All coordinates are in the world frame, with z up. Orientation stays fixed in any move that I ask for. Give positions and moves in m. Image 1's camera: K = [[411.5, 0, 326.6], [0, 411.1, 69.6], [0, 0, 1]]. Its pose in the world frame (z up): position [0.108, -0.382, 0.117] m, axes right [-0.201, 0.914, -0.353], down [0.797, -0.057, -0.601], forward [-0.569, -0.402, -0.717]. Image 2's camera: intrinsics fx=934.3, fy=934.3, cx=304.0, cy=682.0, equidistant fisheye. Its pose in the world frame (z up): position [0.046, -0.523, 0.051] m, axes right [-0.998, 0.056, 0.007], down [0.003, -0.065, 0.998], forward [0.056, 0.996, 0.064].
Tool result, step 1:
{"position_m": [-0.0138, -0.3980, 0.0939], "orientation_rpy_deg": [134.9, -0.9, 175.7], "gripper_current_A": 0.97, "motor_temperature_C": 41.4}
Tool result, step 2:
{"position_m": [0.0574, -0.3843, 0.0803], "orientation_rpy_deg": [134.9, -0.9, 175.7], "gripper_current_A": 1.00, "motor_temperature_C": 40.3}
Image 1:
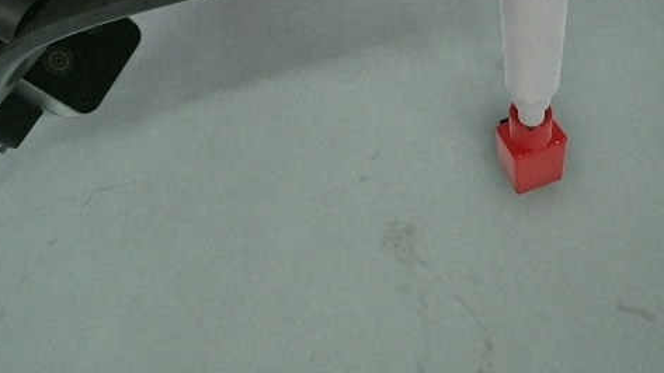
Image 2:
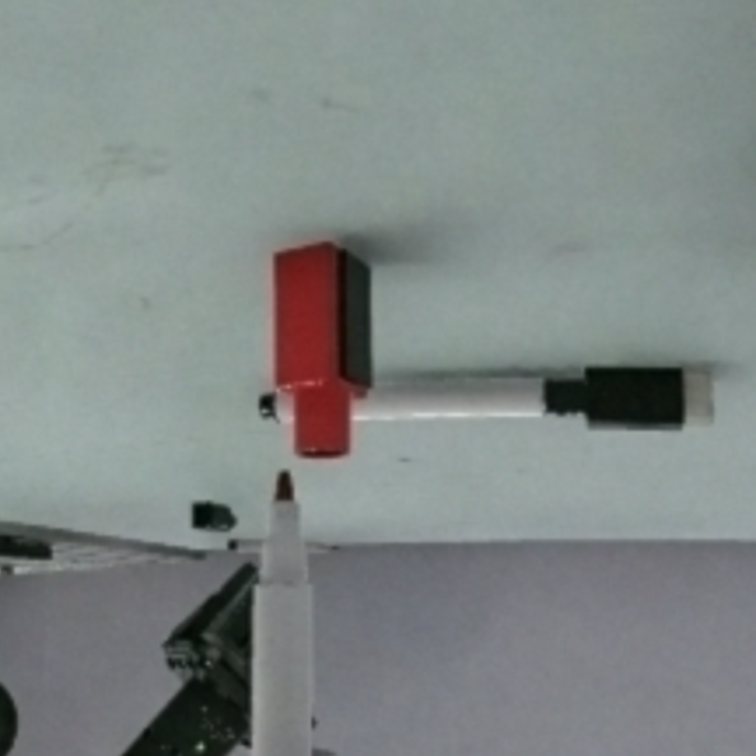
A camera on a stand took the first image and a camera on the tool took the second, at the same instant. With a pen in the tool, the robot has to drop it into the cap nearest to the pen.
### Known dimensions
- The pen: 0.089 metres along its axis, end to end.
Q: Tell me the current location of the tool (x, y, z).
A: [0.0574, -0.3843, 0.0803]

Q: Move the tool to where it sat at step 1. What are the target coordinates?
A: [-0.0138, -0.3980, 0.0939]

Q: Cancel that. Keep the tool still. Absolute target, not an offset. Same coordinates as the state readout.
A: [0.0574, -0.3843, 0.0803]
